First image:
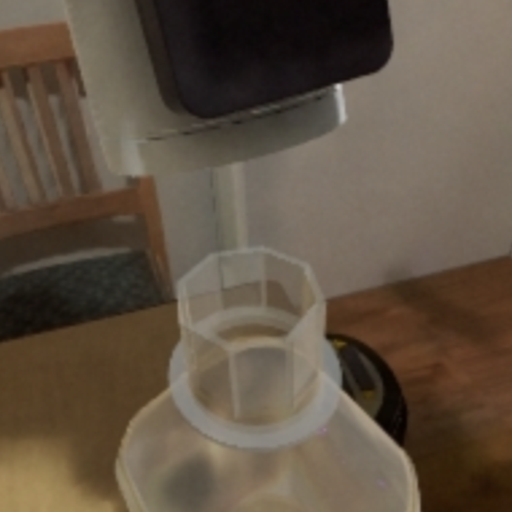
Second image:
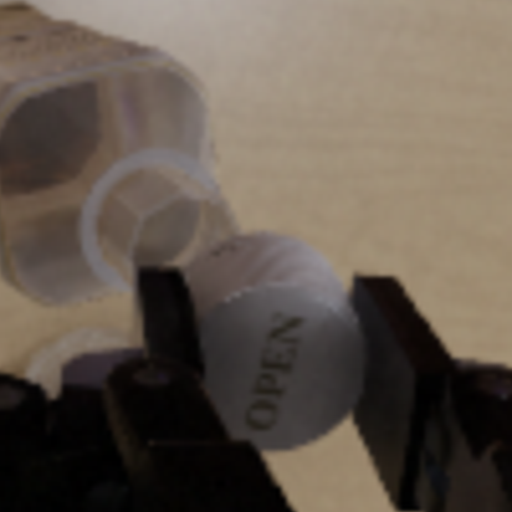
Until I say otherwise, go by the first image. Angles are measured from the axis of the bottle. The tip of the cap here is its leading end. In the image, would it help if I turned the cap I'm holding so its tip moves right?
No
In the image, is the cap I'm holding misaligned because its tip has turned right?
Yes
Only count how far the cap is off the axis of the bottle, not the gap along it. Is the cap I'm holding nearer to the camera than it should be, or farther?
It's nearer than it should be.
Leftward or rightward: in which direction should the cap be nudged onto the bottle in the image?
Rightward
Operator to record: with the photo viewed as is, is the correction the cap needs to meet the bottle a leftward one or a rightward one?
Rightward
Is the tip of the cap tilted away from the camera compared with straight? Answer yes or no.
no
